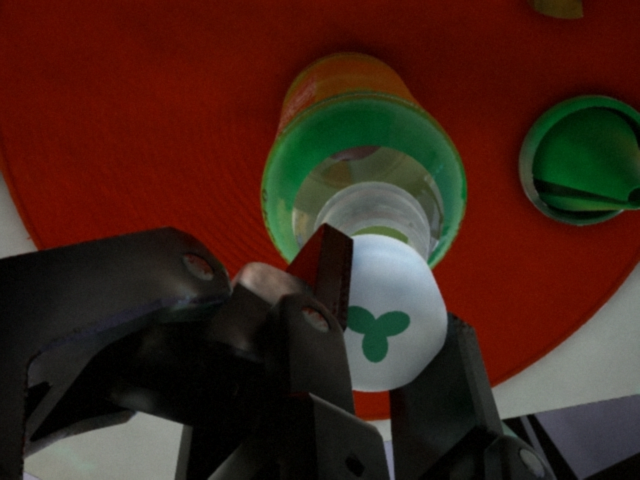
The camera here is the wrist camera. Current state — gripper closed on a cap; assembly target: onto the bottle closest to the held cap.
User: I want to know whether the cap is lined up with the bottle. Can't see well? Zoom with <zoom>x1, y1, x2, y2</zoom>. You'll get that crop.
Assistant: <zoom>230, 130, 500, 400</zoom>
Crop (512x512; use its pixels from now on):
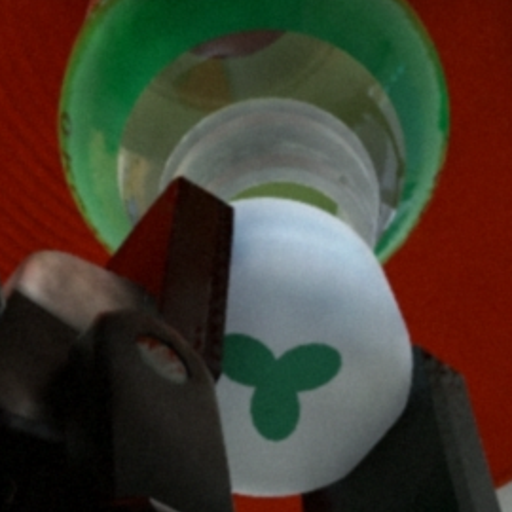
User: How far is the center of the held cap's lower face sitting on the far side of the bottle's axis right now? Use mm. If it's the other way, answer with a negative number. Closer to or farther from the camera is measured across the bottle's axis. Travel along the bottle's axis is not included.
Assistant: -2.0
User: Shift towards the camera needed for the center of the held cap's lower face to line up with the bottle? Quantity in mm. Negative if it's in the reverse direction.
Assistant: -2.0
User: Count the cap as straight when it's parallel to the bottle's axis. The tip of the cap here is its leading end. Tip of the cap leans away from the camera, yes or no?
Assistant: Yes
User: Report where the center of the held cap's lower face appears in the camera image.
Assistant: (261, 316)
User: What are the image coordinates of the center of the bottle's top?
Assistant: (279, 255)
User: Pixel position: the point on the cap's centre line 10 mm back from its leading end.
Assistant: (268, 353)
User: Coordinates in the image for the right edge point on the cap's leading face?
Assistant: (389, 293)
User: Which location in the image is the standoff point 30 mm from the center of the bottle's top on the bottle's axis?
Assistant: (300, 359)
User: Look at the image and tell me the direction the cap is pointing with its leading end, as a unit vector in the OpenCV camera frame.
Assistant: [-0.01, -0.33, 0.95]
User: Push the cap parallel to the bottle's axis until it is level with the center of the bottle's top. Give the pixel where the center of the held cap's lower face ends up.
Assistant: (250, 246)
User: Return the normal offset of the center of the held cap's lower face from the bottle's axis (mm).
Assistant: 4.0
